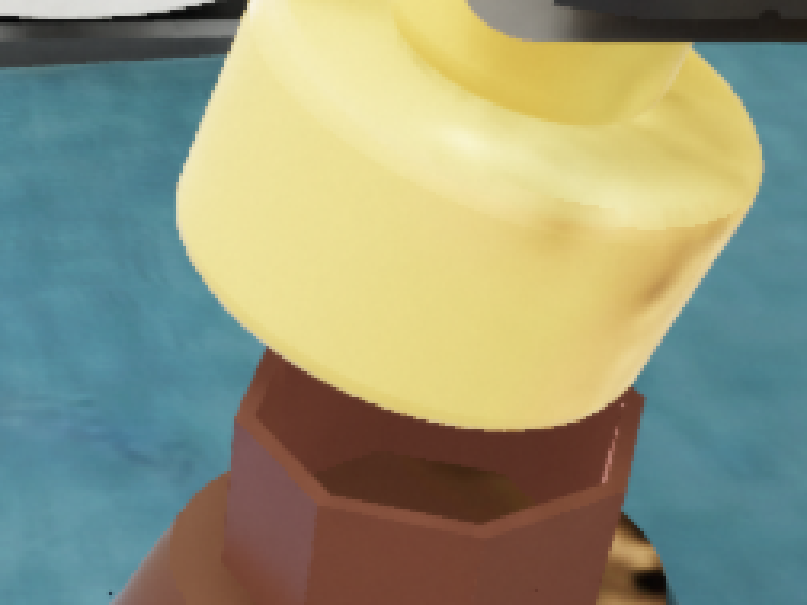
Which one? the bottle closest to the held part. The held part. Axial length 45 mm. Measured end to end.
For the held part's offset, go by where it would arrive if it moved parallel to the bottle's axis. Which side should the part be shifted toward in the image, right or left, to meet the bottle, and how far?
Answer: Right, 4.3 mm

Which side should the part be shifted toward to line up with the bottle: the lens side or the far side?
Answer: the lens side

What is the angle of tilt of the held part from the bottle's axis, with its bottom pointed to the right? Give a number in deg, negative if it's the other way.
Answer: -16.6

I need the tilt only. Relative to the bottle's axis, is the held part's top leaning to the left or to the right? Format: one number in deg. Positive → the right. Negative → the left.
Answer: 16.6

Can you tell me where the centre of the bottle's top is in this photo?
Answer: [441, 407]

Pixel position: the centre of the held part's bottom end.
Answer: [400, 279]

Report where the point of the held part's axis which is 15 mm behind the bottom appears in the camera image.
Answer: [493, 100]

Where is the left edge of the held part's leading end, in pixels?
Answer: [174, 196]

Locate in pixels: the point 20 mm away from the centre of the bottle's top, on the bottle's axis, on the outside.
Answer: [483, 166]

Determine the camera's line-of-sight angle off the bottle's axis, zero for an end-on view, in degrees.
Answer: 54.1°

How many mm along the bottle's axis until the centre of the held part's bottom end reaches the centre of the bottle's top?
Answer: 8.3 mm

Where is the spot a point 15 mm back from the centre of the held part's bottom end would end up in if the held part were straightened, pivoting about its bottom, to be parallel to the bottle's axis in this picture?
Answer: [428, 89]

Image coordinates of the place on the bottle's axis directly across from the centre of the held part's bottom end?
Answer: [457, 313]
